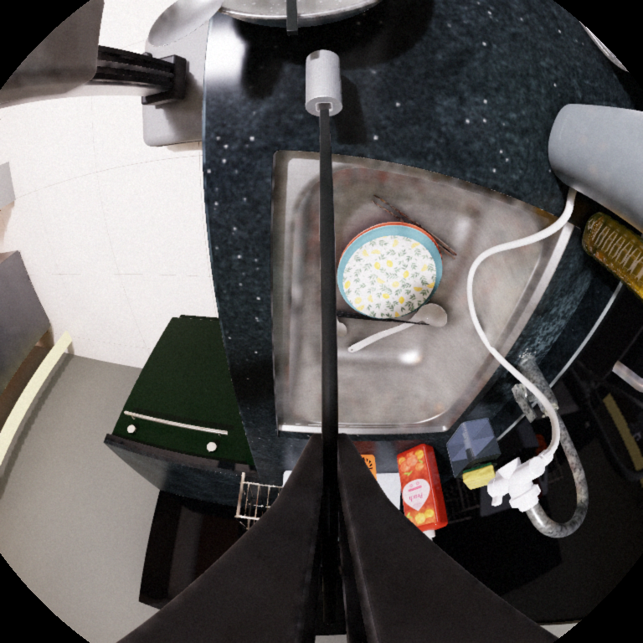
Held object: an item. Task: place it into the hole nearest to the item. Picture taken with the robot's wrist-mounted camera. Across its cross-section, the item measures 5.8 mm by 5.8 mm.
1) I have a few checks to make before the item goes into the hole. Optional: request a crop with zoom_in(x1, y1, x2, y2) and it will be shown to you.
zoom_in(250, 70, 350, 170)
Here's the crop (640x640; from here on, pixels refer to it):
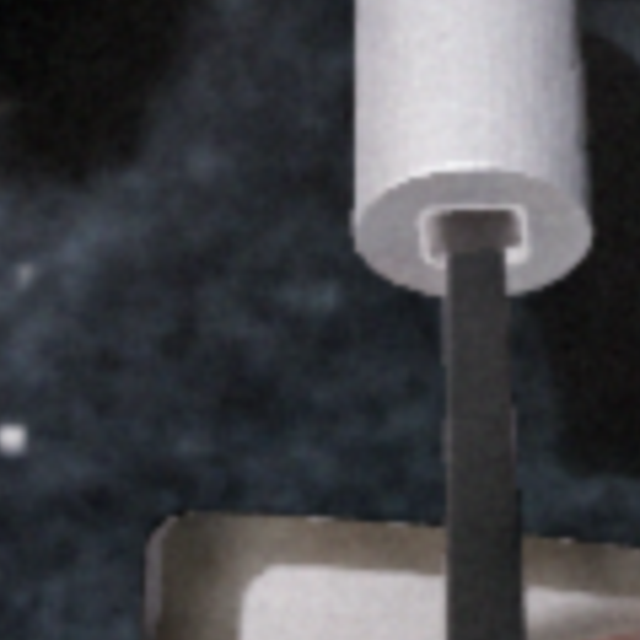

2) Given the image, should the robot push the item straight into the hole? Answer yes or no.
No. Tilt the item's tail end 29.7 degrees farther from the camera, pivoting on its leading end. Move the item 9 mm farther from the camera. Then slide it straight in.

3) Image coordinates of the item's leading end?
[476, 272]

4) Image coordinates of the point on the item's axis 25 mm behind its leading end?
[479, 375]

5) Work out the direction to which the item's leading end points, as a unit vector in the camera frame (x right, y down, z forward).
[0.00, -0.92, 0.39]

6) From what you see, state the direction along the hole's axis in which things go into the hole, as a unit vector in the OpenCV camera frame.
[-0.01, -0.99, -0.12]

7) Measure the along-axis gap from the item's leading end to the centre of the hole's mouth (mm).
12

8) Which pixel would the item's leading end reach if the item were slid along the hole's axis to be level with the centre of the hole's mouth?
[474, 184]
